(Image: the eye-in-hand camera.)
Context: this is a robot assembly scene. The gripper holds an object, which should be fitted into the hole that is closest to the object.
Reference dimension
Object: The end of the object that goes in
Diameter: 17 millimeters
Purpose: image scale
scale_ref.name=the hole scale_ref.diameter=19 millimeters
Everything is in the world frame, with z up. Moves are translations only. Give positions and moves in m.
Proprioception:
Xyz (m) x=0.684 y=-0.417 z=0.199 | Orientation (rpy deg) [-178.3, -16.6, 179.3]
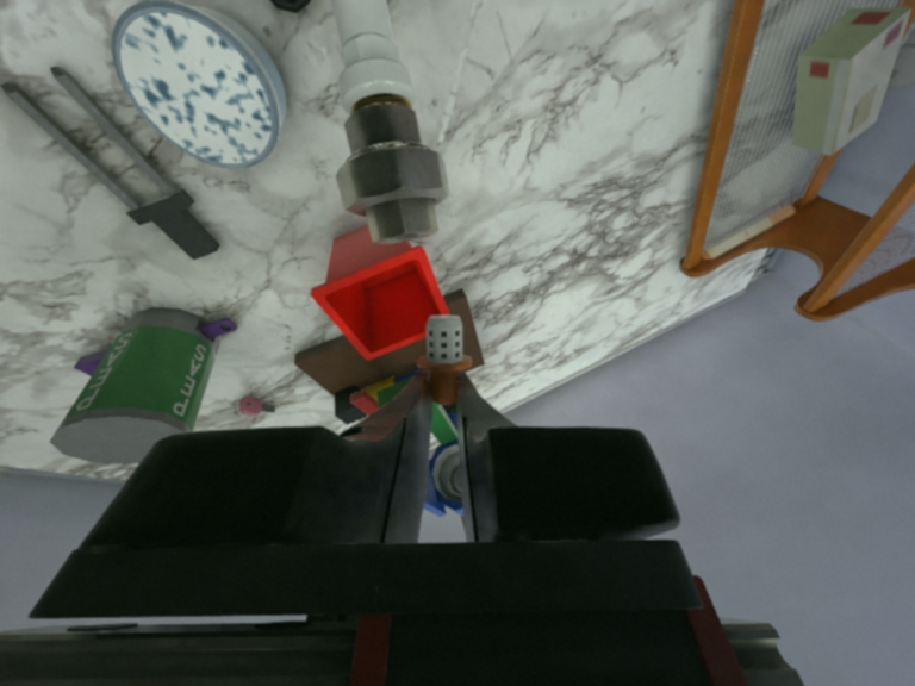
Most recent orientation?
[-178.3, -16.6, 179.3]
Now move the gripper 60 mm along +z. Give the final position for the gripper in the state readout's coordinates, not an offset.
x=0.684 y=-0.417 z=0.259
